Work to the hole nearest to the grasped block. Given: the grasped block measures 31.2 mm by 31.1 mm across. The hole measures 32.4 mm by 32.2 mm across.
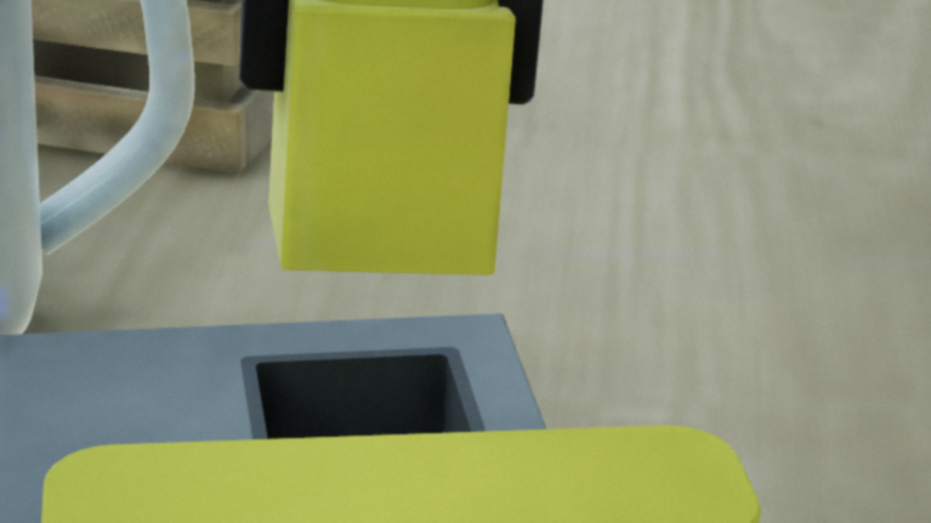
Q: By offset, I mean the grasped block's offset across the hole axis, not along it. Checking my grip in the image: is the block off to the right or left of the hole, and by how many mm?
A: Right, 1.7 mm
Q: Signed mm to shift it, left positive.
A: 1.7 mm
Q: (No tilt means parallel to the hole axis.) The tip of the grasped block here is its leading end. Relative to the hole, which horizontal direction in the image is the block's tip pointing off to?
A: Left
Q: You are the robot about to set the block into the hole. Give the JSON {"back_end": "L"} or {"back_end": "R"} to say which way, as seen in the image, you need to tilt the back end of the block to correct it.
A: {"back_end": "L"}
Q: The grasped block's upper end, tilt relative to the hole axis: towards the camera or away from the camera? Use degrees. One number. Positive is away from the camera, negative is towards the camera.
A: 8
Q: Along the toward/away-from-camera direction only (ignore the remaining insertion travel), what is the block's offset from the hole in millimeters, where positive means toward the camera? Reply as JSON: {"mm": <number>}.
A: {"mm": 12.1}
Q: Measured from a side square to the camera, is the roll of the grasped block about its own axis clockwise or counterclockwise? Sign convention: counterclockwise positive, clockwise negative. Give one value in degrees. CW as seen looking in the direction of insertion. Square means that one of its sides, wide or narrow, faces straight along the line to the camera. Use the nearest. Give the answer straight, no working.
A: 7
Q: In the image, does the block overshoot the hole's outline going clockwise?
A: Yes.
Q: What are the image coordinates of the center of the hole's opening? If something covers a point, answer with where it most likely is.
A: (363, 406)
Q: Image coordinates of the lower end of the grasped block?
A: (377, 238)
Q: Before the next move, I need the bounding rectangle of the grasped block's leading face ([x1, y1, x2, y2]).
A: [267, 204, 496, 275]
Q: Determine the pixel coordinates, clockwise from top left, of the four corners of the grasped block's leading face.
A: (267, 204), (465, 210), (496, 275), (281, 270)
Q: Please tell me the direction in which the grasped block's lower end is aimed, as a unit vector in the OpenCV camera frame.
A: [-0.08, 0.95, 0.32]
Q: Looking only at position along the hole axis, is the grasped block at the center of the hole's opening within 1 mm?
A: No
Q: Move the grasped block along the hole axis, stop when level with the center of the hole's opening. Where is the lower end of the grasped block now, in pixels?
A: (373, 445)
